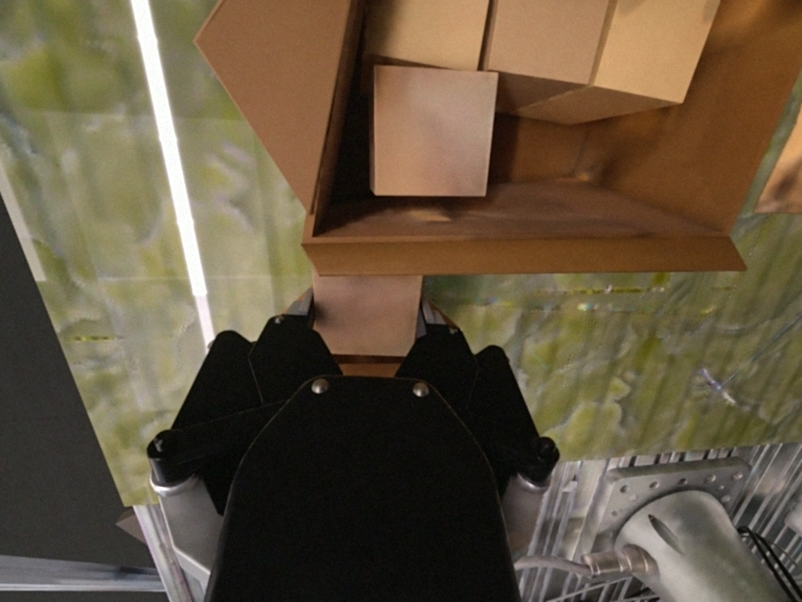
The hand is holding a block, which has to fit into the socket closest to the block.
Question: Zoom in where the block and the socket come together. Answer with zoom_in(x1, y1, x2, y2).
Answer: zoom_in(250, 240, 450, 440)
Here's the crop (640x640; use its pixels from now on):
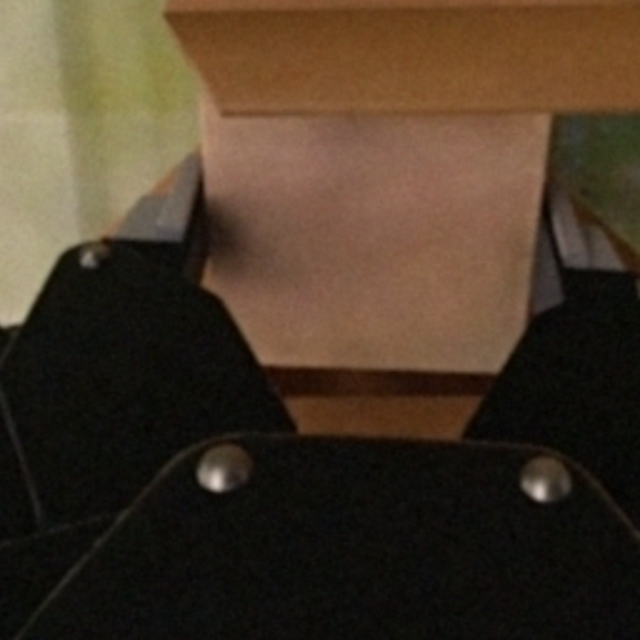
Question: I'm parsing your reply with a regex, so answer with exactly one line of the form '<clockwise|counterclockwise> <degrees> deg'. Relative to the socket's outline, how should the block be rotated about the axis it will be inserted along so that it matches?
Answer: counterclockwise 3.1 deg
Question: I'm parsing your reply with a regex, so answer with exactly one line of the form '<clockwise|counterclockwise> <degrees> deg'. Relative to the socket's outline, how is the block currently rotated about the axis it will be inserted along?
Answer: clockwise 3.1 deg
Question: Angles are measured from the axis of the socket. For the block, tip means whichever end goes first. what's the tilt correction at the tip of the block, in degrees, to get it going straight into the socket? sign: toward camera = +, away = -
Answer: -7.5°
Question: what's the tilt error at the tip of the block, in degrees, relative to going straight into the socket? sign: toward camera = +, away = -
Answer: +7.5°
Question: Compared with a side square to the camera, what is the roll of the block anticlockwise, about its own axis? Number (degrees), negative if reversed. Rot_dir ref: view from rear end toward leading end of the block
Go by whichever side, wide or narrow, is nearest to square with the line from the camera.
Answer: 1.5
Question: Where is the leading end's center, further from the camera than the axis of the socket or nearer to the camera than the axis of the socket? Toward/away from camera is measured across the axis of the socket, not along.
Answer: Nearer
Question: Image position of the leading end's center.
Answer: [370, 275]
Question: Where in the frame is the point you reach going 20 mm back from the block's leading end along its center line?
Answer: [375, 196]
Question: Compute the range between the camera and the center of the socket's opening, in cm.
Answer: 23.8 cm
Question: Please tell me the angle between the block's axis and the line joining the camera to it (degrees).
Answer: 52.5
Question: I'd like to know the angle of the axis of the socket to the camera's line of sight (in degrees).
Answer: 44.3
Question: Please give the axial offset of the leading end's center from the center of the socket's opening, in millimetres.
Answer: 9.1
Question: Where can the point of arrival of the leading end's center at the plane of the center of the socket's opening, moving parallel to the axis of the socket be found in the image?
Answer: [369, 305]
